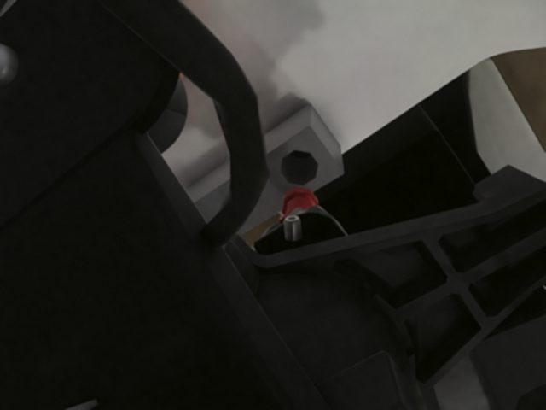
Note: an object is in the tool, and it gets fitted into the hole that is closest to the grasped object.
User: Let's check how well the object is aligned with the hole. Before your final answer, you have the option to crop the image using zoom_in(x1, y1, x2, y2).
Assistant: zoom_in(230, 130, 360, 260)
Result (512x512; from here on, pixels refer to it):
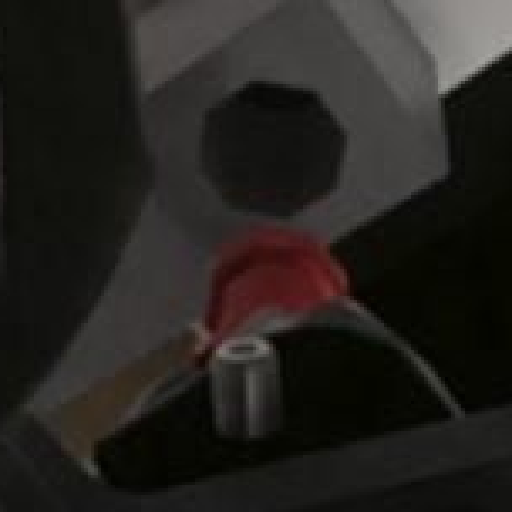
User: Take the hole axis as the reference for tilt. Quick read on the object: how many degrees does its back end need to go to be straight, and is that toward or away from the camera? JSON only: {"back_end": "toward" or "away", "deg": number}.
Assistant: {"back_end": "away", "deg": 11}
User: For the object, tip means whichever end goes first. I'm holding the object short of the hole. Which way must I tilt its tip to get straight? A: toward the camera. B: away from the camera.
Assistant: A
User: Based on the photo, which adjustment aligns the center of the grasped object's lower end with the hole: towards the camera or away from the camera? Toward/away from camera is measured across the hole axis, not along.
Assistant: towards
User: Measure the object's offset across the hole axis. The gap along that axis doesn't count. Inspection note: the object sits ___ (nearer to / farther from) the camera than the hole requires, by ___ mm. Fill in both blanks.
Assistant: Farther from, 12.1 mm
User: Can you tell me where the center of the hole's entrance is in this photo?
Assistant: [271, 150]
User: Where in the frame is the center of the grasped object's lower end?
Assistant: [276, 289]
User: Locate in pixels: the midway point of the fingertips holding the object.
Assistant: [262, 404]
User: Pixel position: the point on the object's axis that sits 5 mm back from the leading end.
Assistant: [275, 301]
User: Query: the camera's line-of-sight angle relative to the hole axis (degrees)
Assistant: 25°
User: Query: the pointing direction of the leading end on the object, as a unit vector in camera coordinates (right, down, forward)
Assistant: [0.09, -0.33, 0.94]
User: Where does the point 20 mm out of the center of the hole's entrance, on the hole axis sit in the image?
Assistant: [266, 211]
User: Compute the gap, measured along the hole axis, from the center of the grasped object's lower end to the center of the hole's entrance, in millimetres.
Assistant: 20.4 mm
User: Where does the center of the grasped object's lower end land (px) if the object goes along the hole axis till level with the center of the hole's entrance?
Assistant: [280, 223]
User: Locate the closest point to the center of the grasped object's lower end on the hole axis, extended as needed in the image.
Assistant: [266, 213]
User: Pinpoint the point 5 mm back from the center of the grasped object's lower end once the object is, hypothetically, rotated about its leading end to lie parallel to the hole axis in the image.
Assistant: [274, 307]
